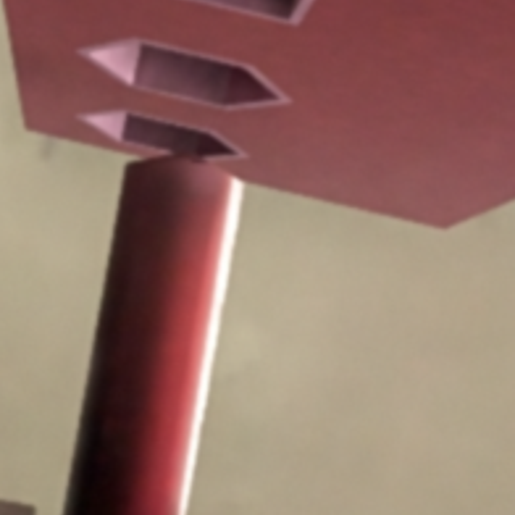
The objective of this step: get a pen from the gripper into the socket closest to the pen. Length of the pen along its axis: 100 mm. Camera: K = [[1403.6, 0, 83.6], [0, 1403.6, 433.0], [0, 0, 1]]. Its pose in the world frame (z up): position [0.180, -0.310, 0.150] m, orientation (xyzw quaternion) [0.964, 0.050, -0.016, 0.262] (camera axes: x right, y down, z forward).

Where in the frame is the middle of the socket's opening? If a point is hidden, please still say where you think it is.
[184, 76]

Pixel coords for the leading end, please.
[188, 150]

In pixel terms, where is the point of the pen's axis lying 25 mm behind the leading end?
[137, 434]

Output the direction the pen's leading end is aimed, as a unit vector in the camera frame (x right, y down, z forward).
[0.18, -0.98, 0.02]

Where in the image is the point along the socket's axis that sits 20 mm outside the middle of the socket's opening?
[128, 313]

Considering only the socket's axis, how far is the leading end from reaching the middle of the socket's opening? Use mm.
4.8 mm

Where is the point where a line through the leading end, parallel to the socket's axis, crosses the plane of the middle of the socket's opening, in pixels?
[200, 96]

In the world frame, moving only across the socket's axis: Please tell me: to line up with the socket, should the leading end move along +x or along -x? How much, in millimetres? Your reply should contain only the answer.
-x, 1.8 mm

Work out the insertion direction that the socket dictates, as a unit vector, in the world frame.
[0.13, 0.87, -0.48]

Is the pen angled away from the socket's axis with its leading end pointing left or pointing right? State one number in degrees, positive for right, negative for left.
-3

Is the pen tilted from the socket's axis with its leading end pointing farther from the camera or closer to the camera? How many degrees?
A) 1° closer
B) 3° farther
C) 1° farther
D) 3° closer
B

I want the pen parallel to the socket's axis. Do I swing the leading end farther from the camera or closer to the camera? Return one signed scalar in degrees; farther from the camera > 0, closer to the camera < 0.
-3

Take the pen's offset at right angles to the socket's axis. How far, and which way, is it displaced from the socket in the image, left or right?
1.7 mm right

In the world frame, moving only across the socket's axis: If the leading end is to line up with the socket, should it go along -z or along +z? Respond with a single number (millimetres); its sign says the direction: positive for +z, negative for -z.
5.0

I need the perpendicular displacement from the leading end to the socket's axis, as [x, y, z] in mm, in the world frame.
[-1.8, 3.0, 5.0]

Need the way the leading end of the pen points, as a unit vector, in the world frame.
[0.07, 0.85, -0.52]

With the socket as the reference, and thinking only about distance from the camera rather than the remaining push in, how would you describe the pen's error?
Further from the camera than the target

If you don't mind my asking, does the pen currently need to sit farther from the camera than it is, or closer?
closer
